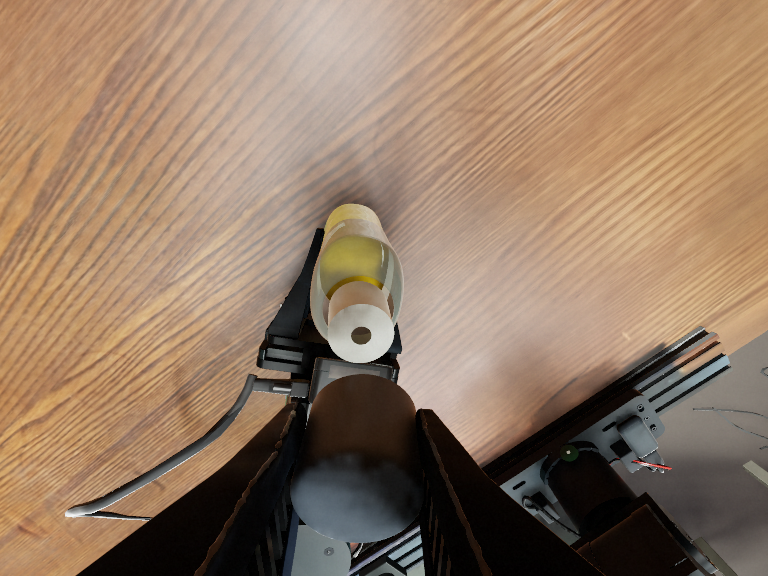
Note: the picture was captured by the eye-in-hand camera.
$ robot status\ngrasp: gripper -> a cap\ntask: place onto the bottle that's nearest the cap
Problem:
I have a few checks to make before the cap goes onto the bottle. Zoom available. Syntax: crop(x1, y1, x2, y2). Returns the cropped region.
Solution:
crop(190, 220, 470, 500)
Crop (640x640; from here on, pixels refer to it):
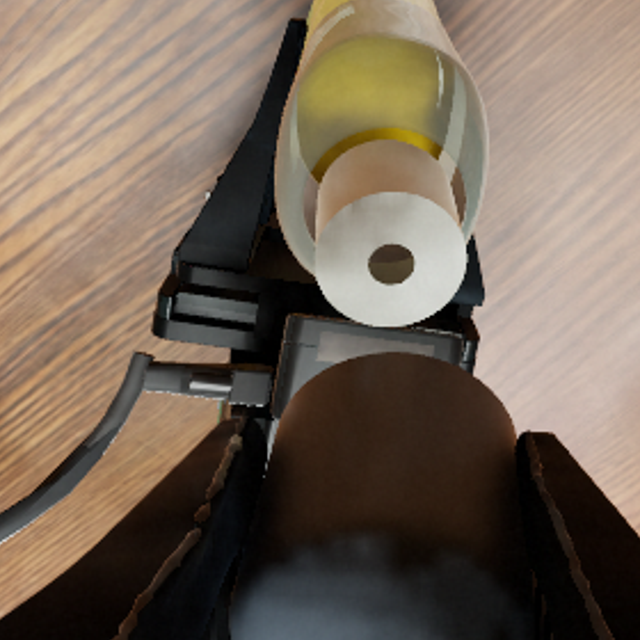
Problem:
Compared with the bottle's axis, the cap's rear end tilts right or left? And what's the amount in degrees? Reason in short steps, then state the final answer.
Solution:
Leading end at x=396, y=454
20 mm back along its center line: x=385, y=588
If it were straight, that would be at x=406, y=587
The difference has a component of 20.9 px left
At about 9.33 px/mm, that's 20.9 / 9.33 = 2.2 mm
Its rear end leans asin(2.2 / 20) = 6° that way, so its leading end points right
Final answer: left, 6 degrees
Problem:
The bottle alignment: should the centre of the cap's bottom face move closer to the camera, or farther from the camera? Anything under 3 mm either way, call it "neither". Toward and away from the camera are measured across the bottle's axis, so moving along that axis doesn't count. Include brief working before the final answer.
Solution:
Leading end at x=396, y=454, bottle at x=391, y=264
Gap along the axis ≈ 35.1 mm
Pushed straight on, it lands at x=386, y=310
Its miss has a component of 45.2 px farther from the camera
Scale that way ≈ 5.05 px/mm
Offset = 45.2 / 5.05 = 9.0 mm
Final answer: closer
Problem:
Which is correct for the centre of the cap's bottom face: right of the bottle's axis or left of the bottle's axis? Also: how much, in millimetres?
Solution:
left, 1.6 mm
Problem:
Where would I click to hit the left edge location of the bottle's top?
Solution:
x=313, y=271
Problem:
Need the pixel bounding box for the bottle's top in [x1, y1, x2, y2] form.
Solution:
[314, 195, 466, 329]
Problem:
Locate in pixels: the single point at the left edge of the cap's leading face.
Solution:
x=275, y=459
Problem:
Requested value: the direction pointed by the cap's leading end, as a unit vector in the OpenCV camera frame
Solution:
[0.00, -0.36, 0.93]
